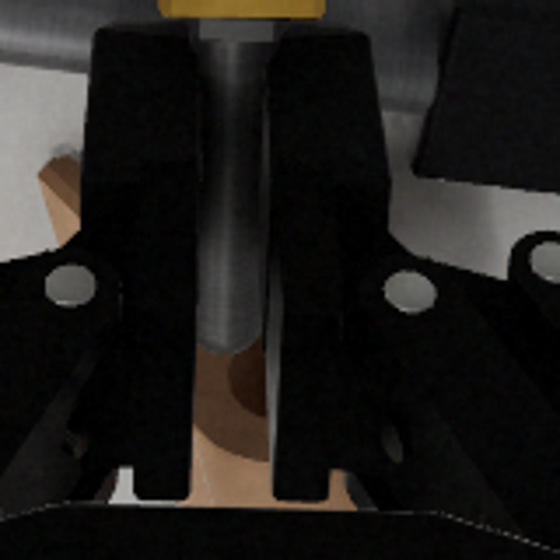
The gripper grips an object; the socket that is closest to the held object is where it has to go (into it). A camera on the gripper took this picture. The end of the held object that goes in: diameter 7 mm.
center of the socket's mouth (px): [288, 368]
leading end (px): [222, 341]
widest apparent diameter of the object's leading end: 70 px
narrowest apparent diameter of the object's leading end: 53 px
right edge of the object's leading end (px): [257, 337]
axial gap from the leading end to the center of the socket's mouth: 14.9 mm
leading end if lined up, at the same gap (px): [256, 246]
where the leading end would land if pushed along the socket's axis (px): [257, 465]
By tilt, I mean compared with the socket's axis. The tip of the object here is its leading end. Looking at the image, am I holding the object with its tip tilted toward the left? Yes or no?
Yes
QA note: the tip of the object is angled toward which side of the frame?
Left
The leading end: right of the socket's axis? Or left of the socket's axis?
left
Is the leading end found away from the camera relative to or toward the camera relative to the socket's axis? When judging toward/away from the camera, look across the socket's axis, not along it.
toward
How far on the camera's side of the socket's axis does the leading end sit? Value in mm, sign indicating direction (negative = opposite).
9.0
